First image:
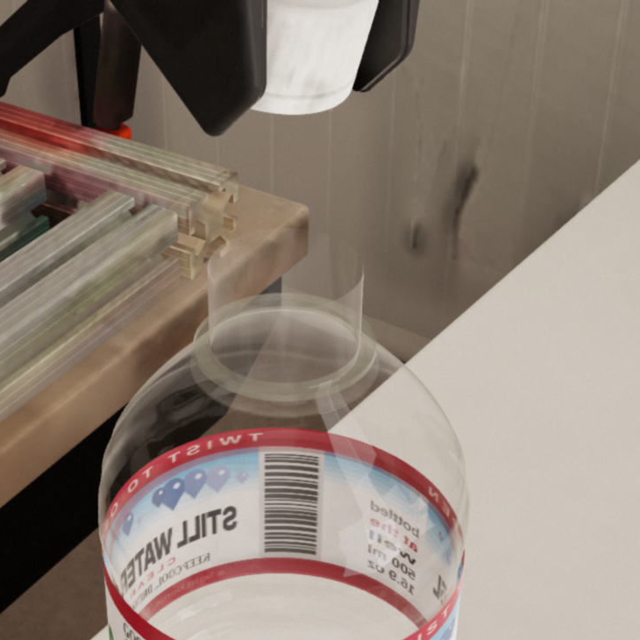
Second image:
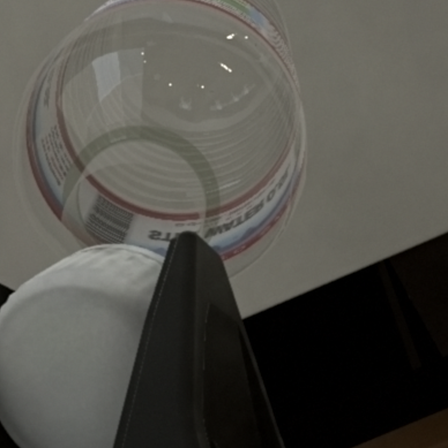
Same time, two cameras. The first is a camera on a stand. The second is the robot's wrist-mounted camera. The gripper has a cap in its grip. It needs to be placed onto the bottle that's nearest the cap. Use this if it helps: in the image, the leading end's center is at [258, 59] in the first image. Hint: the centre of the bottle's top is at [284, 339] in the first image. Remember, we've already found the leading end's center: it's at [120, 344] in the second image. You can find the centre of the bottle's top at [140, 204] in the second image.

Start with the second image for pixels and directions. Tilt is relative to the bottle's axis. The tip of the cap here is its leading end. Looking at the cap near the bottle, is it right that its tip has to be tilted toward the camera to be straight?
Yes
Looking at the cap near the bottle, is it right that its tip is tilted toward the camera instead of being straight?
No
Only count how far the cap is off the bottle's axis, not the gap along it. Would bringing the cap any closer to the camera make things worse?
No
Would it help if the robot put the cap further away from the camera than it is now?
No
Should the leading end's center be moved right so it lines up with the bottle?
No
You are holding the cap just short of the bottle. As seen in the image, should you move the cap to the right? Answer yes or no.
No
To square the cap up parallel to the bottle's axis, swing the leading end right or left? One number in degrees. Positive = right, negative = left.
-13
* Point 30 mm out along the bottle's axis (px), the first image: [285, 173]
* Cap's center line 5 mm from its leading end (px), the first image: [266, 28]
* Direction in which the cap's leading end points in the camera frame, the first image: [-0.21, 0.72, 0.66]
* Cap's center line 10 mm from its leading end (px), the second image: [95, 367]
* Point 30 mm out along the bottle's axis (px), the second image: [117, 269]
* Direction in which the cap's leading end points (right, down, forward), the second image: [0.32, -0.16, 0.93]
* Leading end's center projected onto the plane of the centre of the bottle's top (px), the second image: [154, 222]
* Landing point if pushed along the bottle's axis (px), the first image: [259, 332]
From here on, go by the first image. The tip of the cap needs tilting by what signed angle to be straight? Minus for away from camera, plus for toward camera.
+5°
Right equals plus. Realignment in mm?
4 mm
